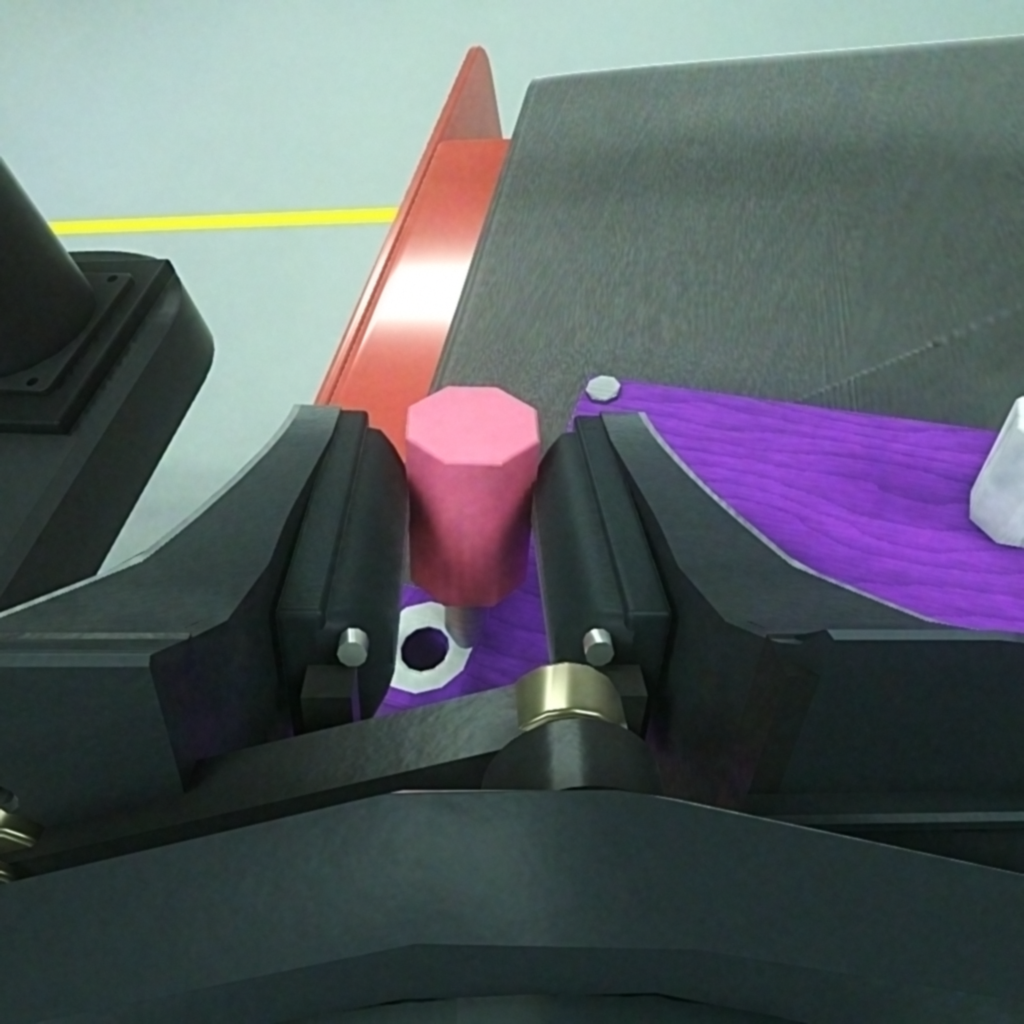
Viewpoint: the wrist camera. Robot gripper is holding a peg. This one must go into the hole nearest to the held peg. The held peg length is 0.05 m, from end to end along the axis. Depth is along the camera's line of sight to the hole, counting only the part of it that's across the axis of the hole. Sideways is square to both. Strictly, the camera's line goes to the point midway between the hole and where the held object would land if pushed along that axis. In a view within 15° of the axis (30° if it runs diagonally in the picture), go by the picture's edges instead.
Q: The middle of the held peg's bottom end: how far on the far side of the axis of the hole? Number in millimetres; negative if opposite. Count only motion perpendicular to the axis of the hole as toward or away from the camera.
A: -5.8

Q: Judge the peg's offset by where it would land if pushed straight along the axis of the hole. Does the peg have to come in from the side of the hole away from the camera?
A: No

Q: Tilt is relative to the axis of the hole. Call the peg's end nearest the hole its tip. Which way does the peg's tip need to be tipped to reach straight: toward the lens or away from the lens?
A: Away from the lens, by 5°.

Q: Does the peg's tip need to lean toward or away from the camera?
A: It needs to lean away from the camera.

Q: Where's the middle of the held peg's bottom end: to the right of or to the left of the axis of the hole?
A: Right

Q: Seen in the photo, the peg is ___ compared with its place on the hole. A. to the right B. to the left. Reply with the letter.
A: A

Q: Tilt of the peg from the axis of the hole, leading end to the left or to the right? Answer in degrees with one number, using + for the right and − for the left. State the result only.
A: -16

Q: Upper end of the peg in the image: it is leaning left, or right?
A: right

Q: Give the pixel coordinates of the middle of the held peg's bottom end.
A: (465, 640)

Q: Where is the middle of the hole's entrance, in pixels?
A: (423, 645)

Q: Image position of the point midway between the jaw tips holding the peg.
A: (470, 471)

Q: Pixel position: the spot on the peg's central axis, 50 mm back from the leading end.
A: (473, 421)

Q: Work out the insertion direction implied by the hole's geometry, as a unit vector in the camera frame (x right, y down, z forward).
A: [0.15, 0.59, 0.79]

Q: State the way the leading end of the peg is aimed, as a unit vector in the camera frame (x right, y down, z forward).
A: [-0.06, 0.74, 0.67]

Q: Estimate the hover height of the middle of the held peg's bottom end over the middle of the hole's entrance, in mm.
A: 4.5 mm

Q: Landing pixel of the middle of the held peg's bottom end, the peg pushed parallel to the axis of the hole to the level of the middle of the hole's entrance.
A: (470, 651)

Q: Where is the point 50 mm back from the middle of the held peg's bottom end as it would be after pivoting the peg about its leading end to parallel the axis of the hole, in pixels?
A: (392, 469)
